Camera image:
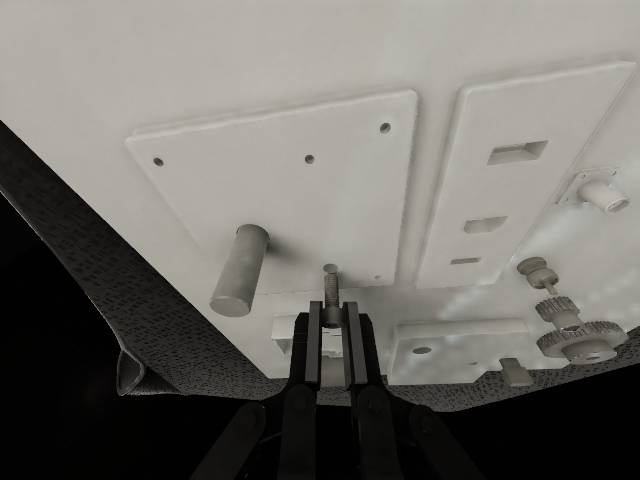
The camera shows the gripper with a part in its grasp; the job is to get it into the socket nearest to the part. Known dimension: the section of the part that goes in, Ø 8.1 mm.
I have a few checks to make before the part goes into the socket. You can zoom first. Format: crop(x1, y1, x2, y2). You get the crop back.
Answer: crop(280, 260, 380, 360)
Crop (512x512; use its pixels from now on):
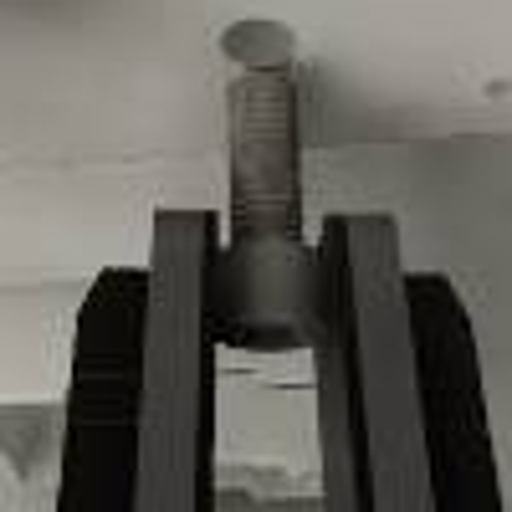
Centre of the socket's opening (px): (259, 43)
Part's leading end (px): (261, 88)
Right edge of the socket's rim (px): (296, 42)
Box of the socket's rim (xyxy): [222, 19, 296, 66]
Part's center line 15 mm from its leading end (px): (266, 211)
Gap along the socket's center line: 0.0051 m
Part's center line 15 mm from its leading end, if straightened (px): (265, 200)
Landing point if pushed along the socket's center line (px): (260, 53)
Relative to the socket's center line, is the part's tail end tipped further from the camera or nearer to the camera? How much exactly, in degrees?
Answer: 9° further
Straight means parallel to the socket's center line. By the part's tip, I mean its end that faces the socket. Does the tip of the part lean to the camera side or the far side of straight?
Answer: It leans to the camera side, by 9°.
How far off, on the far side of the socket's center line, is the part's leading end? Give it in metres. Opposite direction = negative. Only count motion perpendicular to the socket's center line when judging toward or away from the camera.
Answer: +0.0019
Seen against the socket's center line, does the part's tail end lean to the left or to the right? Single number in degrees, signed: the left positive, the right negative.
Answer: 0
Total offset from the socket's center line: 0.0019 m
